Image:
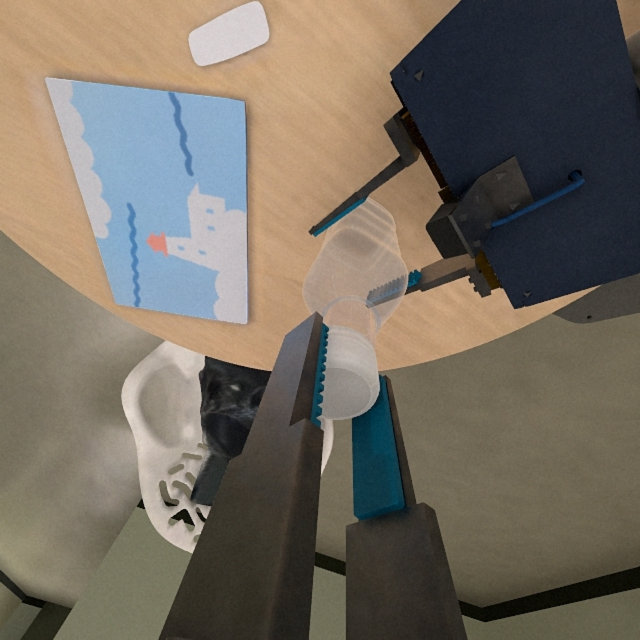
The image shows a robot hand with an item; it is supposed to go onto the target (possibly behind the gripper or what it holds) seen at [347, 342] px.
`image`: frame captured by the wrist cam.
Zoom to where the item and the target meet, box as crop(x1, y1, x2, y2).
crop(280, 280, 460, 460)
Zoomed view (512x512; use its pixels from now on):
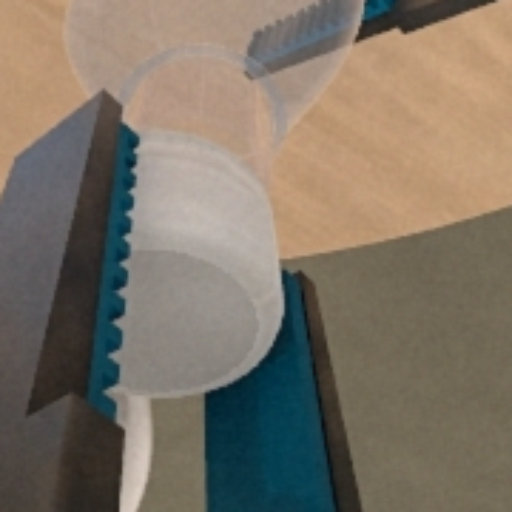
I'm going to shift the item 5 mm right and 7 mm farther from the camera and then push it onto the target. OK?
Not yet. Tilt the item's rear end 4° left, pivoting on its leading end. Then make that move, and guide it straight on.
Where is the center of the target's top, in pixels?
(191, 177)
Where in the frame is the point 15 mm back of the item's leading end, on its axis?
(154, 285)
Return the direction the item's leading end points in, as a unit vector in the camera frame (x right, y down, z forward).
[0.07, -0.56, 0.83]
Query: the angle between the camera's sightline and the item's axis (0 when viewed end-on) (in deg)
41
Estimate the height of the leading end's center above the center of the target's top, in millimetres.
18
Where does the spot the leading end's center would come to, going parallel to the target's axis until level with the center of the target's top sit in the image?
(168, 140)
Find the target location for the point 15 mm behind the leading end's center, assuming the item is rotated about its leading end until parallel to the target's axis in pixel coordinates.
(146, 284)
